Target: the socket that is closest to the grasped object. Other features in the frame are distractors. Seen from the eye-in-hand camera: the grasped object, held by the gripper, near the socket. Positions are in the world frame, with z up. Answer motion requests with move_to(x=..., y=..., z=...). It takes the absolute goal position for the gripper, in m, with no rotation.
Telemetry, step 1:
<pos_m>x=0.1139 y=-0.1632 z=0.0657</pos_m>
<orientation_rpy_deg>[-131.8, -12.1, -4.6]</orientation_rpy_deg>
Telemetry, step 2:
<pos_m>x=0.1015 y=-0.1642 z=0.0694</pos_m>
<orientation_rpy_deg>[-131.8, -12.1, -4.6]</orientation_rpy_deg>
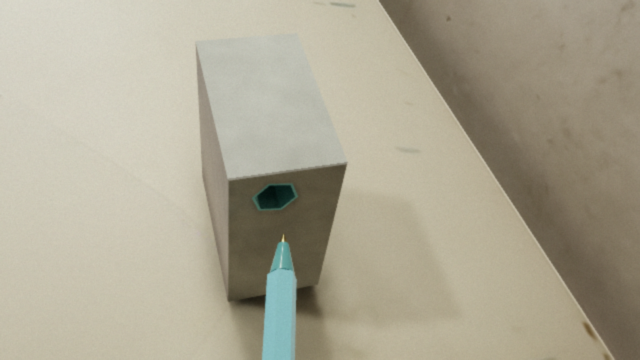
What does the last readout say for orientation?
[-131.8, -12.1, -4.6]
